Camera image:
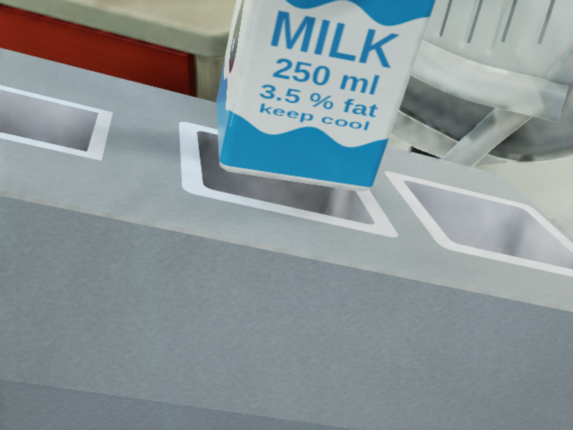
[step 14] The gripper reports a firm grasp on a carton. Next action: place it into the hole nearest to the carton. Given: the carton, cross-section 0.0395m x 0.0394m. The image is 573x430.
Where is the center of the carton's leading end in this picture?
(288, 149)

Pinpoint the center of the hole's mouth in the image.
(280, 174)

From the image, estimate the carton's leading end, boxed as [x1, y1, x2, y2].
[215, 107, 370, 196]

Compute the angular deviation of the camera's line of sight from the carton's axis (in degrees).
65

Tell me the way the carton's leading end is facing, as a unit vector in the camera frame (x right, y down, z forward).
[-0.23, 0.83, 0.51]

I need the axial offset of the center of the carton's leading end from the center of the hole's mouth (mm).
7.4

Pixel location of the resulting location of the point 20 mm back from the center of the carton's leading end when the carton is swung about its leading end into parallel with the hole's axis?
(310, 77)

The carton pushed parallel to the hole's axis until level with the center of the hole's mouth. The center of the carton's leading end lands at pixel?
(280, 174)

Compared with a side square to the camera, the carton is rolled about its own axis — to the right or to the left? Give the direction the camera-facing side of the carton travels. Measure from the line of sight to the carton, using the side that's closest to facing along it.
Right

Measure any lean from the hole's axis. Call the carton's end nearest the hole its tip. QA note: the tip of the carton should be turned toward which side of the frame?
Left

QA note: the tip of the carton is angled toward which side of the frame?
Right

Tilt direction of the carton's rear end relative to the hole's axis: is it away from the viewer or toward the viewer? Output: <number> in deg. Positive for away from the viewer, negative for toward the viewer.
-9

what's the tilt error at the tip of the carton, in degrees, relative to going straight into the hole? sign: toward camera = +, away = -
-9°

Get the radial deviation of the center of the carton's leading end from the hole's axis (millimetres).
0.1
